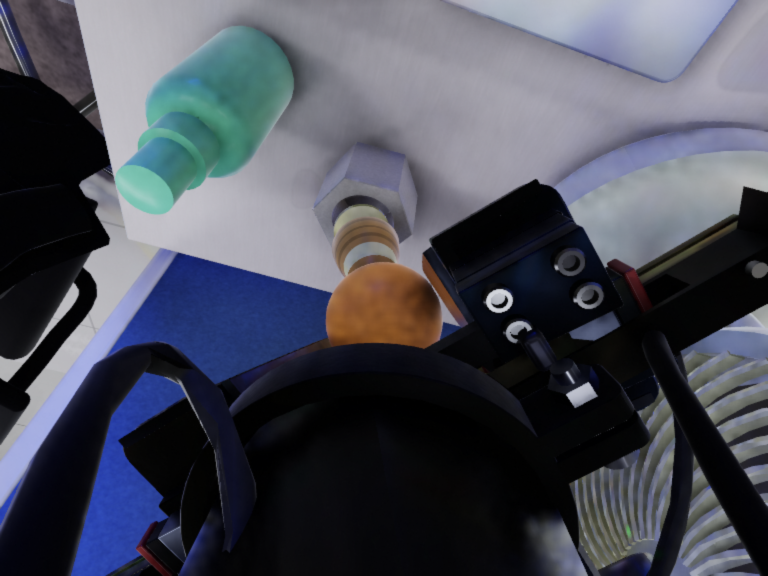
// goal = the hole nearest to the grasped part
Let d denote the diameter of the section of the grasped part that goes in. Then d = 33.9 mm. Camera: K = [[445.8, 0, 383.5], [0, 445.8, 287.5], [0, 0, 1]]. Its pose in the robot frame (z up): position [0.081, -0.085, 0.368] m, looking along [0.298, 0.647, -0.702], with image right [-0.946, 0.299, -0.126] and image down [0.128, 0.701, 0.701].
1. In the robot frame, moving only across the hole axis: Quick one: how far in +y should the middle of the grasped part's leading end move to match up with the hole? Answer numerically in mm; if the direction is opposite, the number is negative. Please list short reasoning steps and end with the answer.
Move right ≈ -0.5 mm, along [-0.85, 0.52, 0.00]
Move away from the camera ≈ 0.1 mm, along [0.52, 0.85, 0.00]
y: -0.5 × 0.52 + 0.1 × 0.85 = -0.2 mm
Answer: -0.2

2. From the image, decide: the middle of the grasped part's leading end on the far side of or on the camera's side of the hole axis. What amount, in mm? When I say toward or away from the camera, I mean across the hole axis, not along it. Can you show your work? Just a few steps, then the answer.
Leading end at [361, 230], hole at [362, 222]
Gap along the axis ≈ 7.1 mm
Pushed straight in, it lands at [363, 222]
Its miss has a component of 0.2 px towards the camera
Scale that way ≈ 1.45 px/mm
Offset = 0.2 / 1.45 = 0.1 mm
Answer: camera's side, 0.1 mm

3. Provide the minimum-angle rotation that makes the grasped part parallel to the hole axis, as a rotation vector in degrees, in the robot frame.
[-7, 19, 0]

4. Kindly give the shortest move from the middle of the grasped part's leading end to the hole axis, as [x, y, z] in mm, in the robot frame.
[0.4, -0.1, 0.0]

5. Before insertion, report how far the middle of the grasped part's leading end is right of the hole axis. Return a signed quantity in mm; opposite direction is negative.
0.5

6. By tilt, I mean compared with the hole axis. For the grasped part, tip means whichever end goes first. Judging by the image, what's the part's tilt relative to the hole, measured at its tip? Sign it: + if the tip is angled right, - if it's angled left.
-12°

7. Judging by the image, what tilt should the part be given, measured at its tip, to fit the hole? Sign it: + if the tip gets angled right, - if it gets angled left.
12°

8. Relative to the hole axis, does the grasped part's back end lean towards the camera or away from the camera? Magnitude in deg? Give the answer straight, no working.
towards, 16 degrees

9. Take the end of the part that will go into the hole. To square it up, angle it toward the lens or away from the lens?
Toward the lens

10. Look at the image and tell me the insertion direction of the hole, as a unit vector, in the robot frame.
[0.00, 0.00, -1.00]

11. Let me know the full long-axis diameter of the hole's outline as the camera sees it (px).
63 px

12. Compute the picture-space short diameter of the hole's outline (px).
50 px

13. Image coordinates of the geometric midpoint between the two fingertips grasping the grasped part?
[386, 317]

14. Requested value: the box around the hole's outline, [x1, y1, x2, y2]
[331, 195, 393, 246]

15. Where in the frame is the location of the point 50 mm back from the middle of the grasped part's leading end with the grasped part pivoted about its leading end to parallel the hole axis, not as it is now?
[343, 296]

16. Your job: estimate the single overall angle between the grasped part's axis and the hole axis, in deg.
20 degrees
